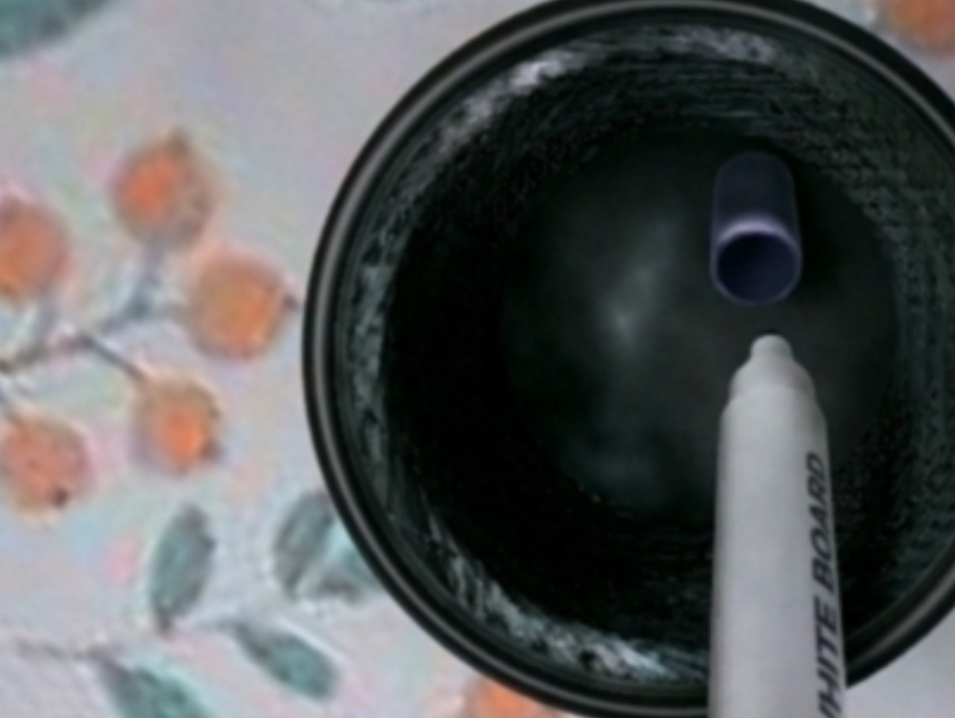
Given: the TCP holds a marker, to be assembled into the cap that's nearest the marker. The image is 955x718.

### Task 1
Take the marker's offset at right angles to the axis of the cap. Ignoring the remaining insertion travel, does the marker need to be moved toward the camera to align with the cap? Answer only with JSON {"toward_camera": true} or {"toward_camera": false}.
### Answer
{"toward_camera": true}
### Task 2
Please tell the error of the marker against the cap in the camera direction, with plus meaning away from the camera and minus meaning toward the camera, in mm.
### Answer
+1.9 mm
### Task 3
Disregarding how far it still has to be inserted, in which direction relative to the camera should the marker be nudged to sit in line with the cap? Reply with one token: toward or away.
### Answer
toward
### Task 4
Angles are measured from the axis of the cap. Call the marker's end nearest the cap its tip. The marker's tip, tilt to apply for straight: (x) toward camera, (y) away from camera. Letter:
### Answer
x
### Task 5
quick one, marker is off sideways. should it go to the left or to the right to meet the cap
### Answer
to the left
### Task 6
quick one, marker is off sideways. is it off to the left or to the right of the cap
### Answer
to the right
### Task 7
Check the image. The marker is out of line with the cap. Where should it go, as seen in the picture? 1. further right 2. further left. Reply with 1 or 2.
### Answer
2
